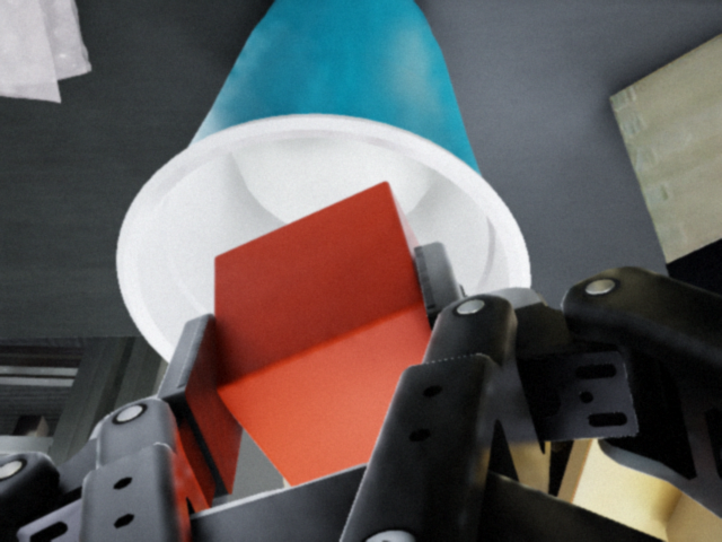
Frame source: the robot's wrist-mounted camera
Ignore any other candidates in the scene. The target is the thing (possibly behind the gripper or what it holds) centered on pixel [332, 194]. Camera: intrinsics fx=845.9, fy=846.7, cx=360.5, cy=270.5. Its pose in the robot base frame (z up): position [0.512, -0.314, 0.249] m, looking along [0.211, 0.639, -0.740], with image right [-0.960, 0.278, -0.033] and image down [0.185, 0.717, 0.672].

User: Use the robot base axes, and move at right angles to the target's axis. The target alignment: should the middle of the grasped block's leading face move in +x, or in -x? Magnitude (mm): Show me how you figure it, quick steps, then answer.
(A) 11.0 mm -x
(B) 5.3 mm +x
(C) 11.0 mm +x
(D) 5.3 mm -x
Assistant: Move right ≈ -3.5 mm, along [-0.93, 0.36, 0.00]
Move away from the camera ≈ 5.6 mm, along [0.36, 0.93, 0.00]
x: -3.5 × -0.93 + 5.6 × 0.36 = 5.3 mm
Answer: B
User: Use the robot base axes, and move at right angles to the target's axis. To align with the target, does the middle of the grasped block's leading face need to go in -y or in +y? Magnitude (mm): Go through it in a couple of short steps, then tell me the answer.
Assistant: Move right ≈ -3.5 mm, along [-0.93, 0.36, 0.00]
Move away from the camera ≈ 5.6 mm, along [0.36, 0.93, 0.00]
y: -3.5 × 0.36 + 5.6 × 0.93 = 3.9 mm
Answer: 3.9 mm +y
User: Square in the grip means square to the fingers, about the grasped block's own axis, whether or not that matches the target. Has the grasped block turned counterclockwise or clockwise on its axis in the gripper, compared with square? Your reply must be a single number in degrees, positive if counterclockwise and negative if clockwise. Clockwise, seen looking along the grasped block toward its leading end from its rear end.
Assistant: 7
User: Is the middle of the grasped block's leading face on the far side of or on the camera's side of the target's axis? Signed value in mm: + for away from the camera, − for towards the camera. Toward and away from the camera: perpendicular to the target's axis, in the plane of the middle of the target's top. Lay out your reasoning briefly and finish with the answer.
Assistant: Leading end at x=338, y=284, target at x=332, y=194
Gap along the axis ≈ 42.9 mm
Pushed straight on, it lands at x=346, y=179
Its miss has a component of 16.1 px towards the camera
Scale that way ≈ 2.87 px/mm
Offset = 16.1 / 2.87 = 5.6 mm
Answer: -5.6
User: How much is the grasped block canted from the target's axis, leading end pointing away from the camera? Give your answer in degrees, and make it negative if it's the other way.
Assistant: 6
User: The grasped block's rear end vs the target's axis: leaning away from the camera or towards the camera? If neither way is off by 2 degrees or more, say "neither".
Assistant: towards
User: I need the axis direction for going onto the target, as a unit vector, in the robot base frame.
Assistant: [0.00, 0.00, -1.00]
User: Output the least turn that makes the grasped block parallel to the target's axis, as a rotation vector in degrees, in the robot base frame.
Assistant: [-2, 11, 0]
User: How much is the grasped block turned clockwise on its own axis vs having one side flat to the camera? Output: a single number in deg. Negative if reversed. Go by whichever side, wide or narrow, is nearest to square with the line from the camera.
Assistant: -16
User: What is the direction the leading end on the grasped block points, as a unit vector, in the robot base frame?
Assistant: [0.18, 0.04, -0.98]
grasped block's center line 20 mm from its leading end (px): x=348, y=339
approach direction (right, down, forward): [0.03, -0.67, 0.74]
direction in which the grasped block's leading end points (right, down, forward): [-0.13, -0.60, 0.79]
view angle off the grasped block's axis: 38 degrees
